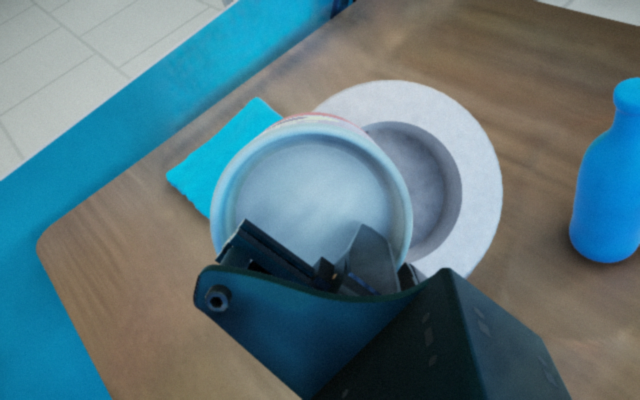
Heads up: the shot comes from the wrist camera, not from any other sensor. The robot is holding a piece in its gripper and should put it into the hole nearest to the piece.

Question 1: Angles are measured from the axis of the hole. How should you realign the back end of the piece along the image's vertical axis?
Tilt it up
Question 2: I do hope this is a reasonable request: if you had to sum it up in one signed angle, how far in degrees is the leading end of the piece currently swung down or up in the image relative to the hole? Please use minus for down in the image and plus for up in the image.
+14°
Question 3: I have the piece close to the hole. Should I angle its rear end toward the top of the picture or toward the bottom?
Top
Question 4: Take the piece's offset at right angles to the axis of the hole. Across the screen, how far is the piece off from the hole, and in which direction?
34.9 mm to the left
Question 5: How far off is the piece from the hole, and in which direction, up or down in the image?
3.2 mm up
